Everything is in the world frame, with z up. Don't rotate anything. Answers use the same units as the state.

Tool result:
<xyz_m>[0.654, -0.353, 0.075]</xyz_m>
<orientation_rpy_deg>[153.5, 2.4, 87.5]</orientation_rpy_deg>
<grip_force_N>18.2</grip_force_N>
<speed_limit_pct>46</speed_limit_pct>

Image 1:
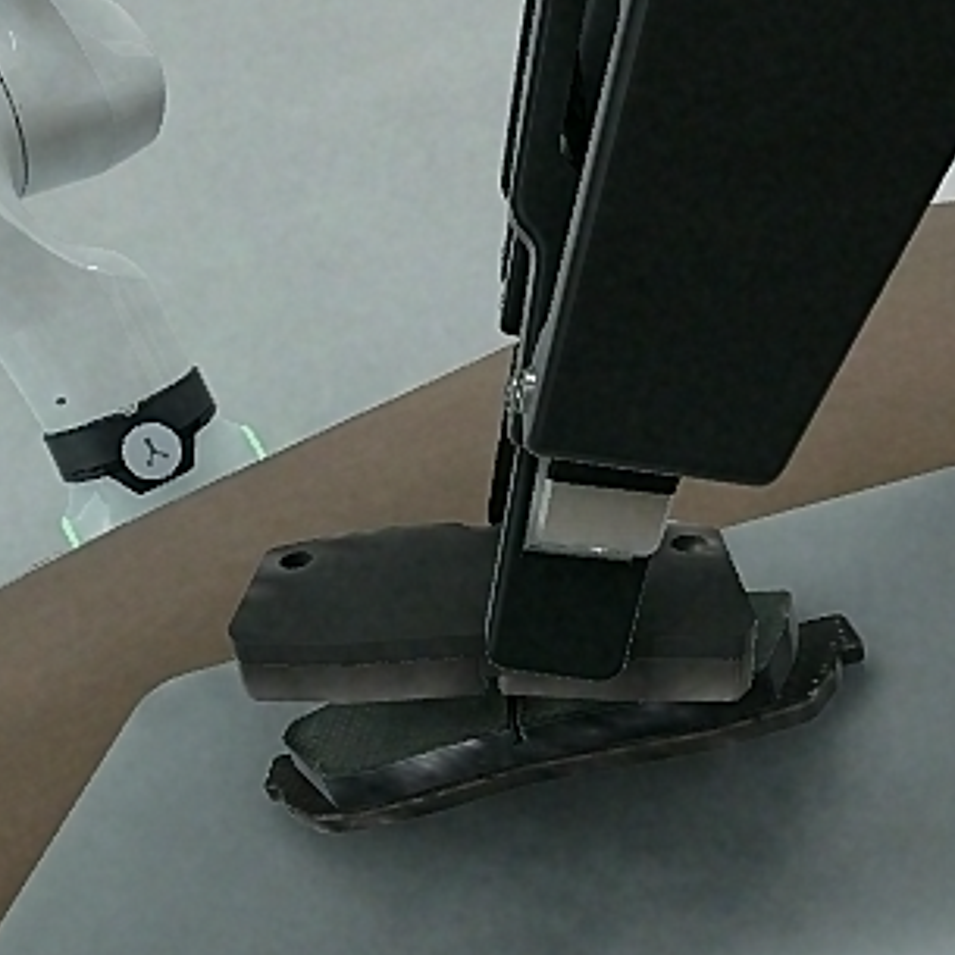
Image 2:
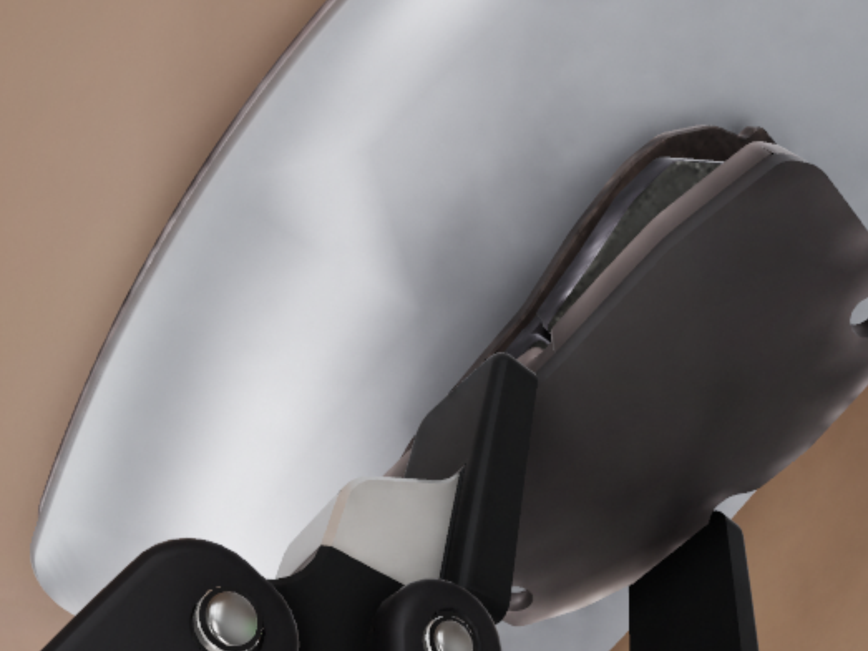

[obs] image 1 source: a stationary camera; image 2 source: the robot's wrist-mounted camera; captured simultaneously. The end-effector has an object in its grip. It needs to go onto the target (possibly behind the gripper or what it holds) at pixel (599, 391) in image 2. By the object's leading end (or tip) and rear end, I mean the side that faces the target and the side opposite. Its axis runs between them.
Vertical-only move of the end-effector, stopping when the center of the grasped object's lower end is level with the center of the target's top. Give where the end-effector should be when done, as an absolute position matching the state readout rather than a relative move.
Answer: [0.654, -0.353, 0.063]

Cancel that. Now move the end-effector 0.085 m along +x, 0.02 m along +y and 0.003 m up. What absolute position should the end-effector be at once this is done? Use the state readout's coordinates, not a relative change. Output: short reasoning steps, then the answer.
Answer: Now at [0.654, -0.353, 0.075]
Move by [0.085, 0.020, 0.003]
x: 0.654 + 0.085 = 0.739
y: -0.353 + 0.020 = -0.333
z: 0.075 + 0.003 = 0.078
Answer: [0.739, -0.333, 0.078]
